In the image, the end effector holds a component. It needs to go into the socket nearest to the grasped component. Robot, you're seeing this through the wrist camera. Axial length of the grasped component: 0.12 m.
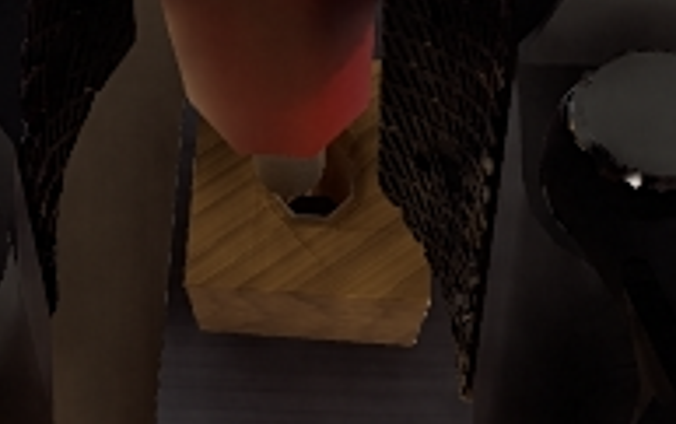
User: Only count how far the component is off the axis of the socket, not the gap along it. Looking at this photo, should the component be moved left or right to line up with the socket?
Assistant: It should be moved right.
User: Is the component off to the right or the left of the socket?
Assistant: It's off to the left.
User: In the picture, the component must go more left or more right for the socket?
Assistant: More right
